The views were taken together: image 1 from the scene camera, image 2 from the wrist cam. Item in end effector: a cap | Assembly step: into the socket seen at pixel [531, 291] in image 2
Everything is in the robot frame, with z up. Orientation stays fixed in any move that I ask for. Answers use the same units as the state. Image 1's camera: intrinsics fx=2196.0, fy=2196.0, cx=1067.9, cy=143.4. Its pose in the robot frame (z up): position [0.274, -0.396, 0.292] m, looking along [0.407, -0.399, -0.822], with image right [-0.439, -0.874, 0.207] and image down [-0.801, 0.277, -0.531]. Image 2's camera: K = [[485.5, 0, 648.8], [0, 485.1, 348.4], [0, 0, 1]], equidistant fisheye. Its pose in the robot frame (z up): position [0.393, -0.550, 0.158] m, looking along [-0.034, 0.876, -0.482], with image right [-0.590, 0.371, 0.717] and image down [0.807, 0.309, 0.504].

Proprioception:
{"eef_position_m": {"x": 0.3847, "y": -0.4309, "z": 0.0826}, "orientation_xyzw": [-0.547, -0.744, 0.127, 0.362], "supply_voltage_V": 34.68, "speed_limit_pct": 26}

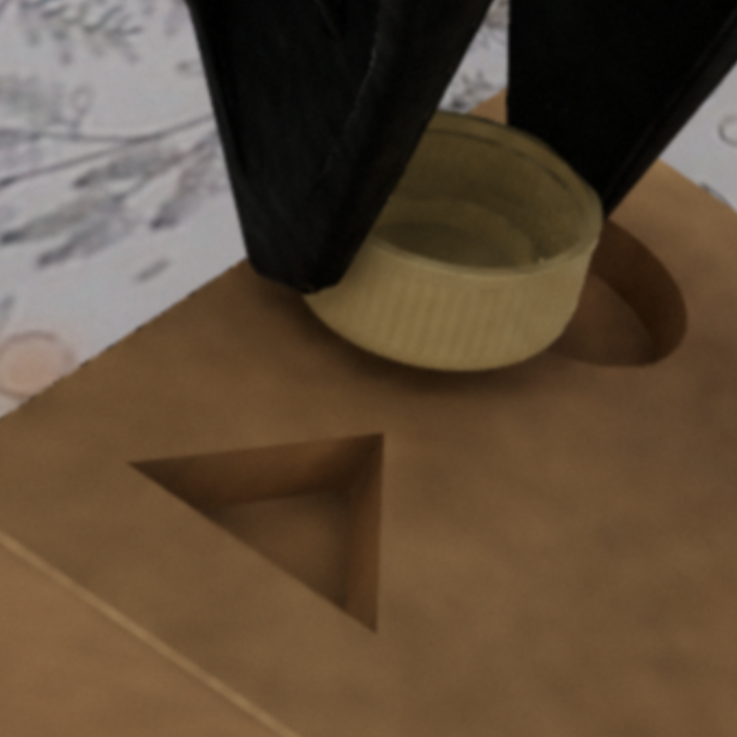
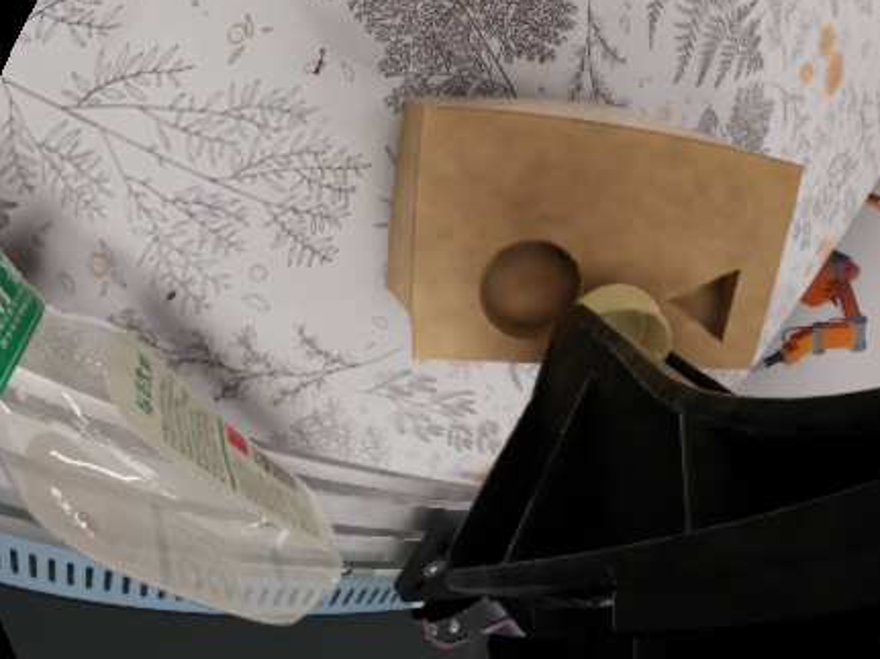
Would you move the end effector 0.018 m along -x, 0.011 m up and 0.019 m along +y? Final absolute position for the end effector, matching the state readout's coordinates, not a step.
{"x": 0.3667, "y": -0.4119, "z": 0.0936}
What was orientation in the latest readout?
[-0.547, -0.744, 0.127, 0.362]
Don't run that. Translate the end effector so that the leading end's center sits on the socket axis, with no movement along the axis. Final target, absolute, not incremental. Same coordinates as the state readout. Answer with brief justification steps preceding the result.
Now at {"x": 0.3847, "y": -0.4309, "z": 0.0826}
Move by {"x": 0.0076, "y": -0.0200, "z": -0.0144}
x: 0.3847 + 0.0076 = 0.3923
y: -0.4309 - 0.0200 = -0.4509
z: 0.0826 - 0.0144 = 0.0682
So: {"x": 0.3923, "y": -0.4509, "z": 0.0682}
